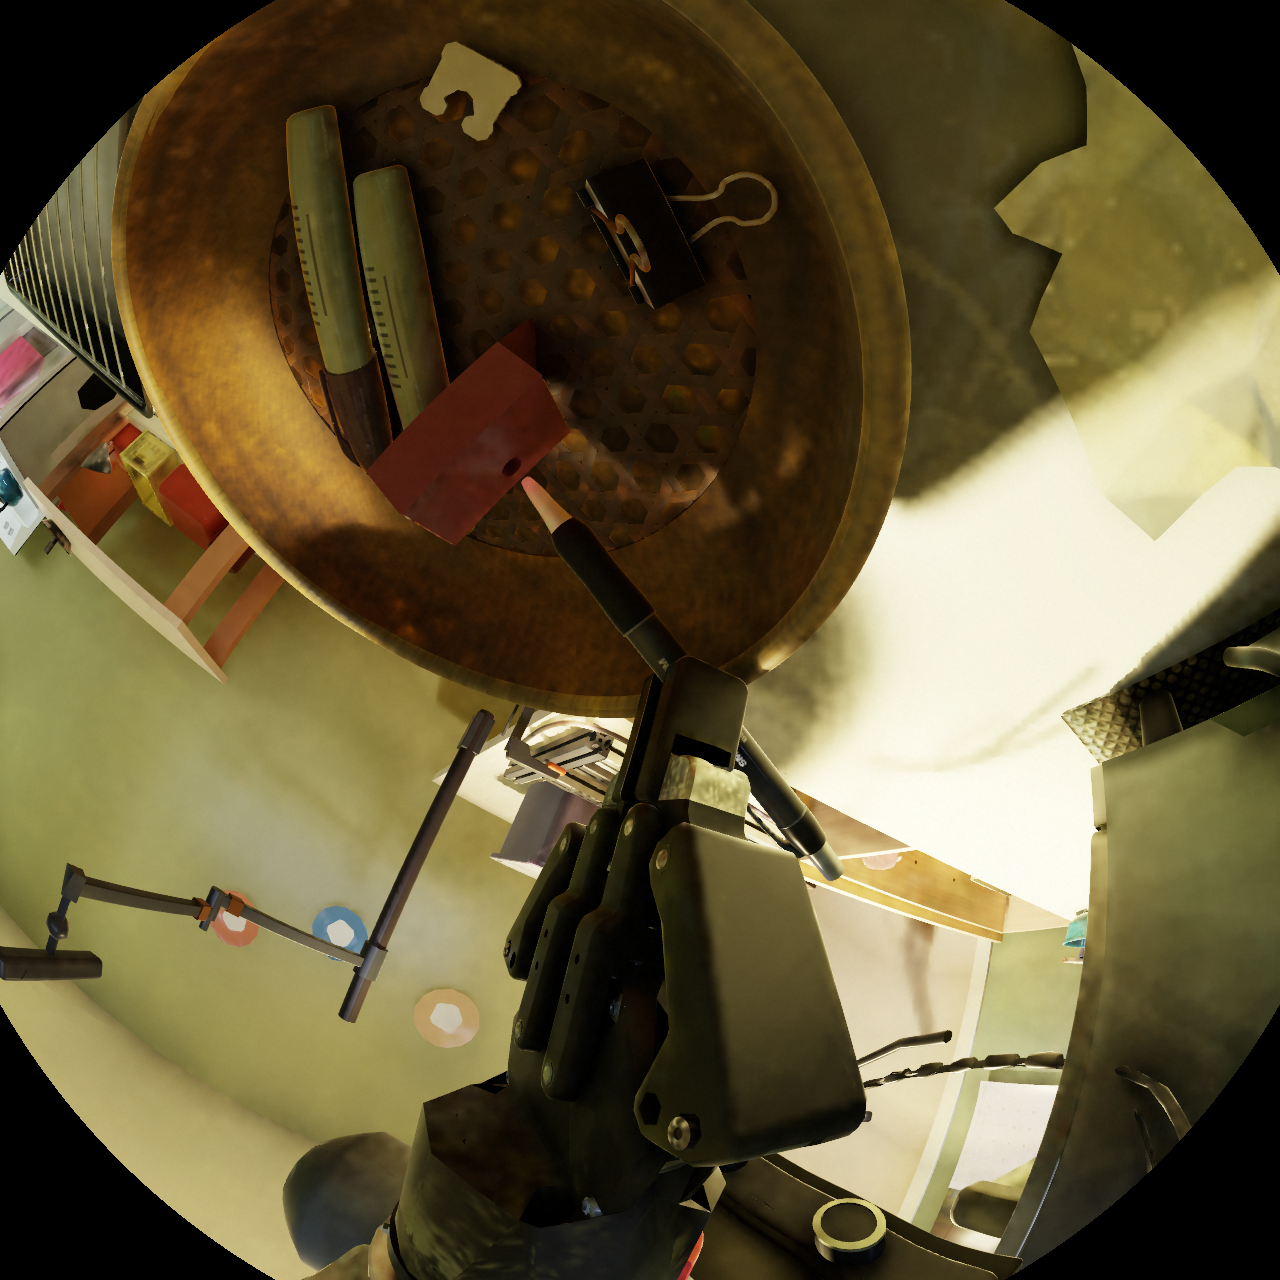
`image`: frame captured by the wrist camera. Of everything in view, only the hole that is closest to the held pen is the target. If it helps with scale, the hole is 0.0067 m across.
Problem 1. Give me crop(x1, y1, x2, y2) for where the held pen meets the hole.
crop(460, 420, 610, 570)
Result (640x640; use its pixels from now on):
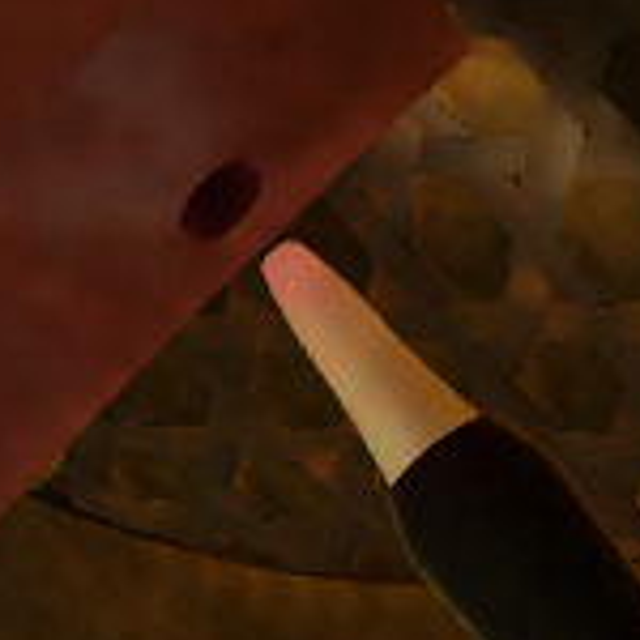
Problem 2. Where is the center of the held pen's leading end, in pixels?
(278, 254)
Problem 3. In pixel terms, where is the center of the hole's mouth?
(221, 201)
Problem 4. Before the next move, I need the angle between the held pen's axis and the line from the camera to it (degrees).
70 degrees
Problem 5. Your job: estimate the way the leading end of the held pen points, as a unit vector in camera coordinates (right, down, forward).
[-0.62, -0.78, -0.04]
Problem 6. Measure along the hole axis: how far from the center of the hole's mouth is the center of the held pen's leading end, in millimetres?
5 mm
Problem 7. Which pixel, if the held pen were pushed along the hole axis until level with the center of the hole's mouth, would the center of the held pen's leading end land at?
(234, 212)
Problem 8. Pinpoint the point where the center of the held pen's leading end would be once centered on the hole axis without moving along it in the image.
(265, 243)
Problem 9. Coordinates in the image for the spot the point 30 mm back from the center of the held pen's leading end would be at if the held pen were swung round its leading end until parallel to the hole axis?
(594, 559)
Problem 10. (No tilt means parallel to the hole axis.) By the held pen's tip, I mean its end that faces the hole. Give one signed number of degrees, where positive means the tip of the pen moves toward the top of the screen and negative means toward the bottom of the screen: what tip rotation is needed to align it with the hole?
-7
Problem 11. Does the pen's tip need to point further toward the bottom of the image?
Yes
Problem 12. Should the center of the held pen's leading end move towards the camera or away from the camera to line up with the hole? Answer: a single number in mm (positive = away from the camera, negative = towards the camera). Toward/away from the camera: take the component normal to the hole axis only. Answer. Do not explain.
-2
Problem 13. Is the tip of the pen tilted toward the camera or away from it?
toward
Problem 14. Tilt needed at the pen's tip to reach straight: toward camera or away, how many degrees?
Away, 10°
